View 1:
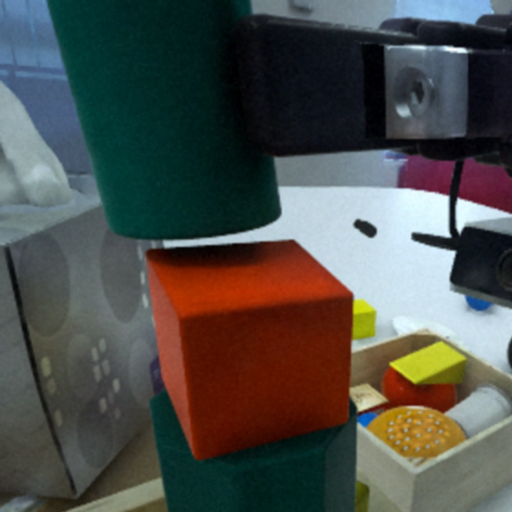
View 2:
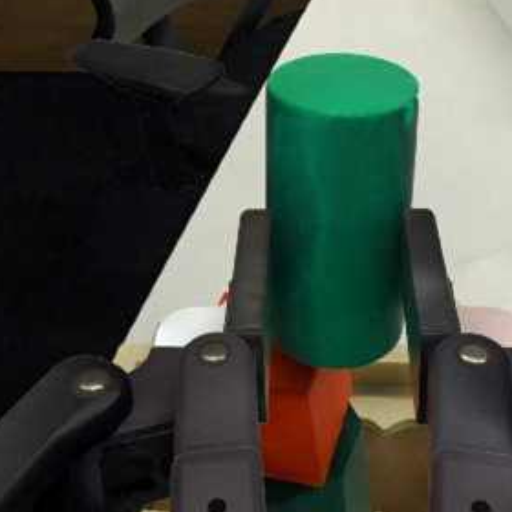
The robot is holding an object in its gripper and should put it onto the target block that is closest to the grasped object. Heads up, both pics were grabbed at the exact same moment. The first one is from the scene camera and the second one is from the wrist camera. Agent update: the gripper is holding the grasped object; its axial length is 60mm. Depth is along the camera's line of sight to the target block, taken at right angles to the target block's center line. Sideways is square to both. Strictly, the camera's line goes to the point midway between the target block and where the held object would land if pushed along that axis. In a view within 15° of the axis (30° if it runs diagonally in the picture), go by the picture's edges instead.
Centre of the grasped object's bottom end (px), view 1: [200, 222]
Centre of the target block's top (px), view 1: [247, 268]
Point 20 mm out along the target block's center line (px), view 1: [242, 153]
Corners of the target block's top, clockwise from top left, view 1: [142, 246], [295, 237], [357, 291], [178, 313]
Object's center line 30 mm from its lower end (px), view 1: [164, 47]
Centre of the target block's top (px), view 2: [262, 337]
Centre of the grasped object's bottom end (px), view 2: [334, 322]
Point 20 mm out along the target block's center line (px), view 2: [248, 269]
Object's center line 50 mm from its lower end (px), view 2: [341, 125]
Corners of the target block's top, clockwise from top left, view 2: [223, 288], [340, 300], [308, 396], [177, 377]
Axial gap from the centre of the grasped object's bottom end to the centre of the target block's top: 3.5 mm
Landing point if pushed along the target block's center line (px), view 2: [336, 334]
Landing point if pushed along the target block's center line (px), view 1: [201, 240]

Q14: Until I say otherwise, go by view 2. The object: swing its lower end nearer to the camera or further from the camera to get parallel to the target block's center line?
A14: Further

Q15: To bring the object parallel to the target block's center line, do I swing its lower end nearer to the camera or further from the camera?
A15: Further

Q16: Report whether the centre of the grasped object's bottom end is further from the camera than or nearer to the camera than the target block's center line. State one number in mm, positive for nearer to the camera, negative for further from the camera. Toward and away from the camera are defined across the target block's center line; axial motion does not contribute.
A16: 3.2

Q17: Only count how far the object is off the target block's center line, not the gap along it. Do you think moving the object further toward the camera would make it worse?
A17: Yes

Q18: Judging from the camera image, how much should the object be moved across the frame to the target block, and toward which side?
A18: 16.8 mm toward the left

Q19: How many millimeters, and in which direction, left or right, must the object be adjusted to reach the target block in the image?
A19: 16.8 mm, left

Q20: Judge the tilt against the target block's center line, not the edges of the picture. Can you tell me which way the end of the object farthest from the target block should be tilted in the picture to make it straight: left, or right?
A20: Left

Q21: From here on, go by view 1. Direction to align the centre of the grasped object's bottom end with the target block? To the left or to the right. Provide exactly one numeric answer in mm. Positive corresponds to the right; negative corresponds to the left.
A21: 7.6

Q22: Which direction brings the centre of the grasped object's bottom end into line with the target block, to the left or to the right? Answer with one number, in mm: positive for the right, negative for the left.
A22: 7.6

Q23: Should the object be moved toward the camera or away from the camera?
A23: toward the camera

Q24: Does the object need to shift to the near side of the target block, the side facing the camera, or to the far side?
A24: near

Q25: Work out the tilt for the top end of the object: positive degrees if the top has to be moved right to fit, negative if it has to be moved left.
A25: +7°

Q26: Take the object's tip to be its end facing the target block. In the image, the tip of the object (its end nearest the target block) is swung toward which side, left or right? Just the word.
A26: right
